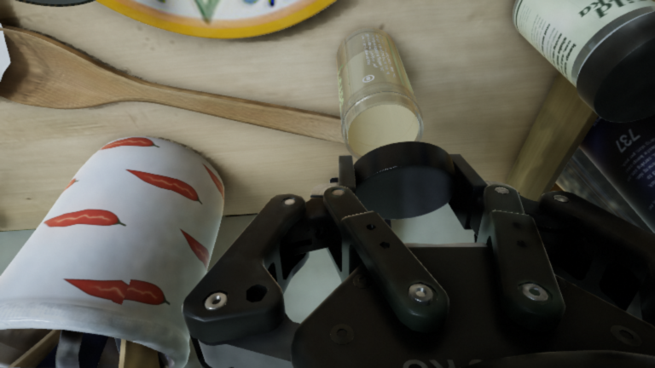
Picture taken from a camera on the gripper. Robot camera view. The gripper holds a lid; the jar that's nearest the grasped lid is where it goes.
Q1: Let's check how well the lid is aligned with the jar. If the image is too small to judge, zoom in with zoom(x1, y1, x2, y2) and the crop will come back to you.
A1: zoom(300, 20, 520, 240)
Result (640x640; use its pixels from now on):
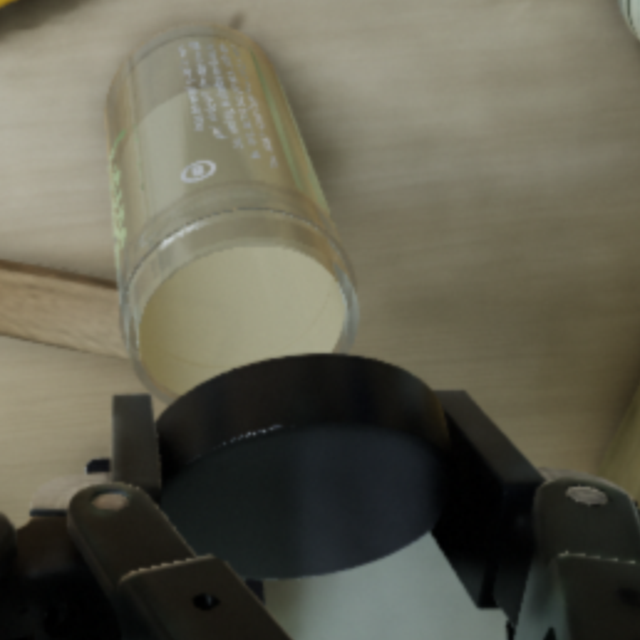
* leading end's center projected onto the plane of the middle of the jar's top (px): (259, 330)
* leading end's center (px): (289, 448)
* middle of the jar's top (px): (241, 336)
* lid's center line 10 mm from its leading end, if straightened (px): (299, 491)
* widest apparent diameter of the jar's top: 237 px
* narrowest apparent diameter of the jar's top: 180 px
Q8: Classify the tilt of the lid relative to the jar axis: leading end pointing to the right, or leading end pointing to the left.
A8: right
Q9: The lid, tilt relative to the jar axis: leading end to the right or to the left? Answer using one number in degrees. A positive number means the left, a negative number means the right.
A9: -3
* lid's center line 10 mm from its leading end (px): (297, 497)
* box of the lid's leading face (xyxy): [142, 351, 443, 522]
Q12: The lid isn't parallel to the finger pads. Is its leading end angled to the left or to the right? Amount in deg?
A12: left, 1°
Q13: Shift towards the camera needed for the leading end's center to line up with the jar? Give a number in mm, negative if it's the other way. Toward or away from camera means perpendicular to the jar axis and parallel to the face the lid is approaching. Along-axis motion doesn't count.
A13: -0.4
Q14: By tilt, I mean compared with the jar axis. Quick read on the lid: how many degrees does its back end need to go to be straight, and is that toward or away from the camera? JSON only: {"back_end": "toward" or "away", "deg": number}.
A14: {"back_end": "toward", "deg": 10}
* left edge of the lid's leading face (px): (146, 474)
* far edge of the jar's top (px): (261, 416)
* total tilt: 10°
